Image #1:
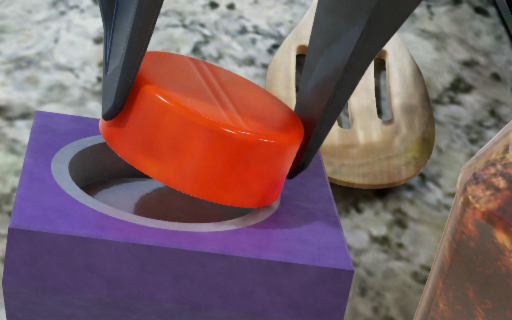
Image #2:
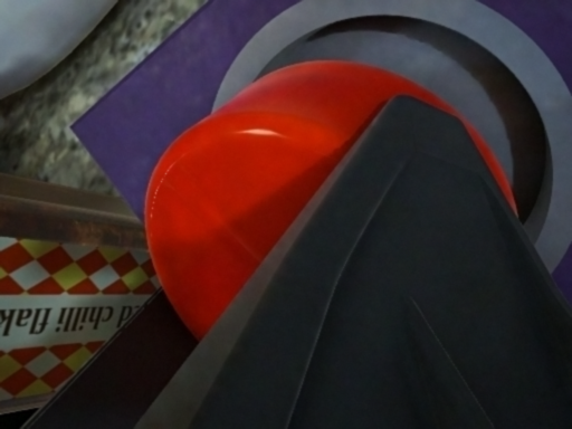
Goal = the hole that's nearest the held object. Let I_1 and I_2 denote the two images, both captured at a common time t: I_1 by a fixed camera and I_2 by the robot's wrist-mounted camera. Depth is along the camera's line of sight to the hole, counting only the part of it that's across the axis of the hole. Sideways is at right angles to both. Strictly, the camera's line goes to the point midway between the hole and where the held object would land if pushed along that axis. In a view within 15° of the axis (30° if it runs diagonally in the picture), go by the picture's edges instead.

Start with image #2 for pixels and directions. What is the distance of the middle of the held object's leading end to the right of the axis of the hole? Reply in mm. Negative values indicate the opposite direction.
-1.5

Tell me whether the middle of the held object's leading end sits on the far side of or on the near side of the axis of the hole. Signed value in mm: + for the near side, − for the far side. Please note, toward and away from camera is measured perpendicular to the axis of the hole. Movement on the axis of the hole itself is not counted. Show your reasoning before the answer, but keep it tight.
Image #2: leading end at (346, 220), hole at (375, 184)
Image #1: leading end at (190, 158), hole at (167, 178)
Let g be the gap along the axis, d the offset away from image #2's camera, and s the offset to the right in image #2
s ≈ -1.5 mm
In image #2 it looks 8.0 mm out along the axis: 0.39 g + 0.92 d + 0.02 s = 8.0
In image #1 it looks 6.9 mm out along the axis: 0.92 g + 0.22 d + 0.33 s = 6.9
Solving: g = 6.6 mm, d = 5.9 mm
So: -5.9

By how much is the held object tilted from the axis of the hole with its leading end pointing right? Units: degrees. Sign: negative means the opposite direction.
5

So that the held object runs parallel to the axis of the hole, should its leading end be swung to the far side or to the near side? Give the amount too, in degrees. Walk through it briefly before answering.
Leading end at (346, 220)
10 mm back along its center line: (322, 251)
If it were straight, that would be at (332, 245)
The difference has a component of 10.5 px to the far side
At about 5.28 px/mm, that's 10.5 / 5.28 = 2.0 mm
Its tail end leans asin(2.0 / 10) = 12° that way, so its leading end points to the near side
So: 12° to the far side
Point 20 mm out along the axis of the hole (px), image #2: (351, 230)
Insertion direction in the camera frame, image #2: [0.32, -0.39, 0.86]
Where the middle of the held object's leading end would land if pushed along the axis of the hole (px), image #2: (354, 206)
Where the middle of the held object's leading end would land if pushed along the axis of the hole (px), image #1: (186, 178)
